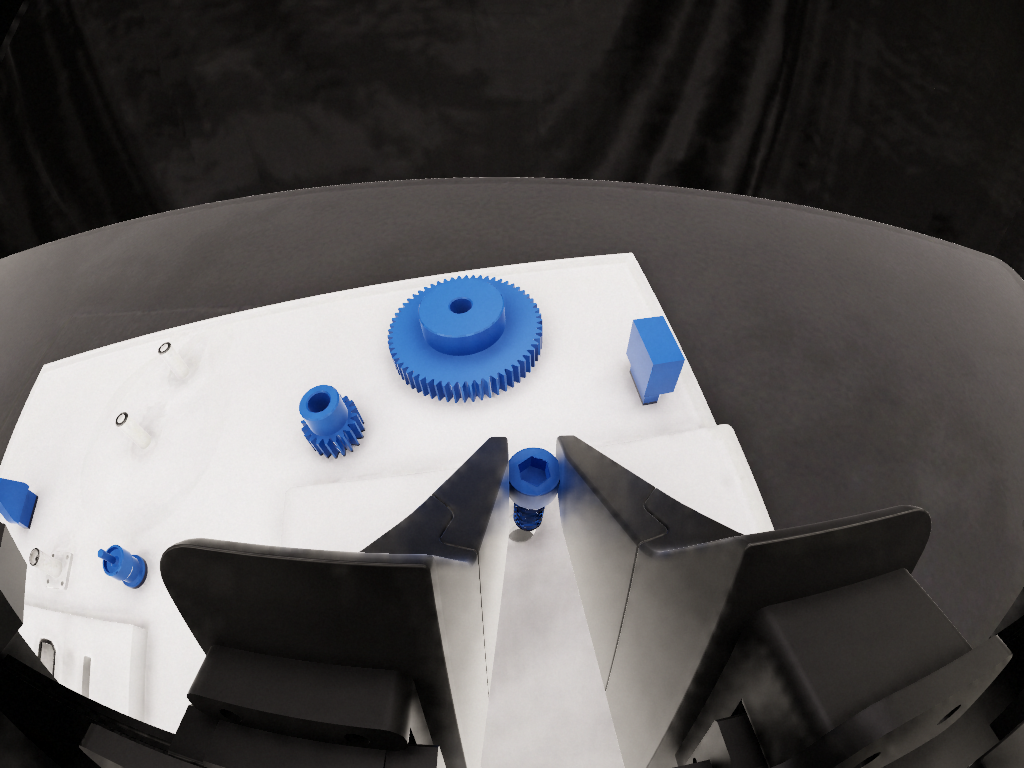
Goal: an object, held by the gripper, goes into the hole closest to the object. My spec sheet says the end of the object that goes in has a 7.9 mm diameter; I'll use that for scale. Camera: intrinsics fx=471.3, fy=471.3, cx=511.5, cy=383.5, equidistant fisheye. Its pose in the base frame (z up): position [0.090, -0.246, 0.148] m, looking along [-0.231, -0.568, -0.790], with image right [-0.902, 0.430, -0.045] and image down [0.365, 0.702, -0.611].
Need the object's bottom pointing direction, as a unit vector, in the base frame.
[0.06, -0.02, -1.00]
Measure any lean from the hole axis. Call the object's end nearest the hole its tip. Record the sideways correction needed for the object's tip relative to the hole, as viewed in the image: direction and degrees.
Right, 4°
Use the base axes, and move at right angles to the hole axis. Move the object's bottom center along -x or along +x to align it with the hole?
+x
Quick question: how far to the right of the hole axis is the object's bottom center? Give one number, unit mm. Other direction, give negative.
+2.4
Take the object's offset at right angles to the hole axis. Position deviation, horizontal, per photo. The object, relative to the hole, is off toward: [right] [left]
Right
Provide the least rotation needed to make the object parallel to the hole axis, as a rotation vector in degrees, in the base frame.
[1, 4, 0]
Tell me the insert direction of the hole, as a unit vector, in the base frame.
[0.00, 0.00, -1.00]
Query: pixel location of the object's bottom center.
(527, 517)
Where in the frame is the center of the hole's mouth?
(519, 527)
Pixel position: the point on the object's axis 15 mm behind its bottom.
(530, 494)
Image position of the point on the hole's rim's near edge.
(520, 541)
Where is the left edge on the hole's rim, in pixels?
(504, 528)
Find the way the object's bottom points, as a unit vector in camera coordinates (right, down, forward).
[-0.02, 0.62, 0.78]
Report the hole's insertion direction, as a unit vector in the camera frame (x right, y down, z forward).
[0.05, 0.61, 0.79]
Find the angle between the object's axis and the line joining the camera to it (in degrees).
22
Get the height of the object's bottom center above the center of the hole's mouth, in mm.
7.3
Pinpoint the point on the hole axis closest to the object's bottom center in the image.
(519, 517)
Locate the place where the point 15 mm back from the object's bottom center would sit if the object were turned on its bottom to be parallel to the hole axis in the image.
(526, 495)
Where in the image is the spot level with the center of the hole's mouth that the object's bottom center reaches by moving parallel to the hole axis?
(528, 526)
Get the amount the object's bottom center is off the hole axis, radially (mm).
2.4
